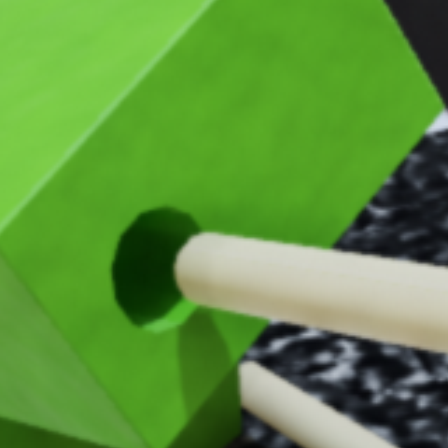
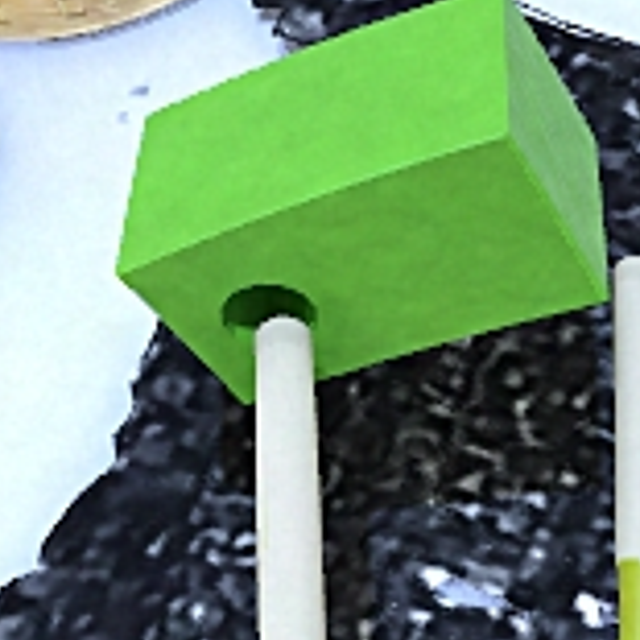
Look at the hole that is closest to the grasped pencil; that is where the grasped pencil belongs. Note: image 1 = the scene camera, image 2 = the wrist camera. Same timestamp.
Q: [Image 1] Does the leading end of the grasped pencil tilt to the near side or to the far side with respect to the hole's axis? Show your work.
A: Leading end at (192,266)
20 mm back along its center line: (338,291)
If it were straight, that would be at (326,289)
The difference has a component of 12.8 px to the far side
At about 7.62 px/mm, that's 12.8 / 7.62 = 1.7 mm
Its back end leans asin(1.7 / 20) = 5° that way, so its leading end points to the near side
=> near side
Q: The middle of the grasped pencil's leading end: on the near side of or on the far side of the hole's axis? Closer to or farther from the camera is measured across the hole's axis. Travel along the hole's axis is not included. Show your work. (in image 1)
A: Image 1: leading end at (192,266), hole at (161,268)
Image 2: leading end at (282,329), hole at (269,316)
Let g be the gap along the axis, d the offset away from image 1's camera, and s the offset downward in image 1
s ≈ -0.7 mm
In image 1 it looks 3.0 mm out along the axis: 0.63 g + 0.78 d = 3.0
In image 2 it looks 2.0 mm across the axis (right is positive): 0.95 d - 0.3 s = 2.0
Solving: g = 2.4 mm, d = 1.9 mm
=> far side
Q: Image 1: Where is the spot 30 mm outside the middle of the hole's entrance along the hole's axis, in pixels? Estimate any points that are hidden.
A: (365,304)
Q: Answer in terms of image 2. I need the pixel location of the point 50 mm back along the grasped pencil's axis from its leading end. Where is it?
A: (291,621)
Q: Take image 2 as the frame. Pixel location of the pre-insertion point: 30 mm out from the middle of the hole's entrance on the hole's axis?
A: (253,473)
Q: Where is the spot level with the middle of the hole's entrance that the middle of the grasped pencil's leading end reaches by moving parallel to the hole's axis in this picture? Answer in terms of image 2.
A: (284,316)
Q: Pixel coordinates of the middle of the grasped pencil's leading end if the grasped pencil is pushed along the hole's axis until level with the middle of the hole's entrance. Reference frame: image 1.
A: (176,264)
